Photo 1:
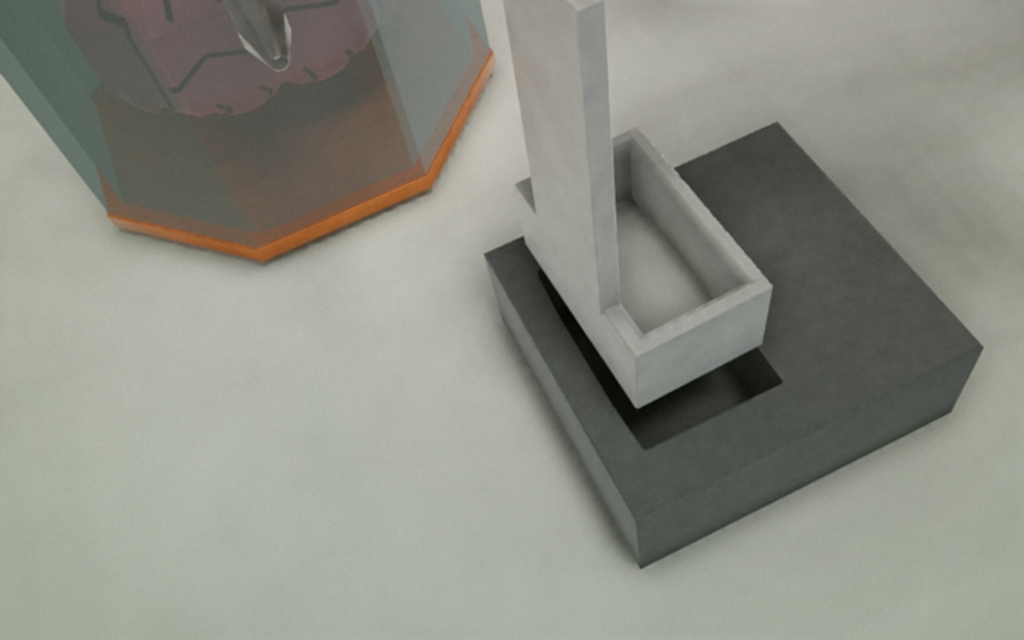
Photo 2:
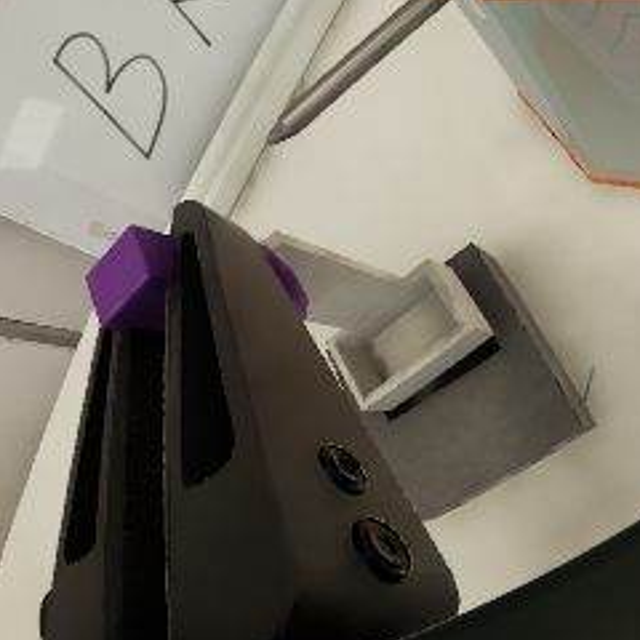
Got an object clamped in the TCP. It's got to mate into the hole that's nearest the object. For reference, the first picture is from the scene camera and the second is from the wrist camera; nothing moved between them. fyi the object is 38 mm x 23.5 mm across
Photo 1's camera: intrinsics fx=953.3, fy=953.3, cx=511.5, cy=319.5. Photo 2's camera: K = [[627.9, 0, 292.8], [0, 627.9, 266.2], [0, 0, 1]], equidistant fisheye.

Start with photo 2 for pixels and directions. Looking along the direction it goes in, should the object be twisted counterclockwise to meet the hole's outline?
No.

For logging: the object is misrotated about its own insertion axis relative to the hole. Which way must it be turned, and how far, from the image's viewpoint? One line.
clockwise 2 degrees

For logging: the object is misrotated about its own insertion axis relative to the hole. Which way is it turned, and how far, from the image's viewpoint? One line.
counterclockwise 2 degrees

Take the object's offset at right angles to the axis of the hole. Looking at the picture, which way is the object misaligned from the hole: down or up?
Up

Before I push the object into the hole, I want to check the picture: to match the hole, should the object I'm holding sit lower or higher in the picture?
lower

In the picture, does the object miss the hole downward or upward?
It misses upward in the picture.

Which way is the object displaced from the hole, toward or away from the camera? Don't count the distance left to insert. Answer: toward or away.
toward
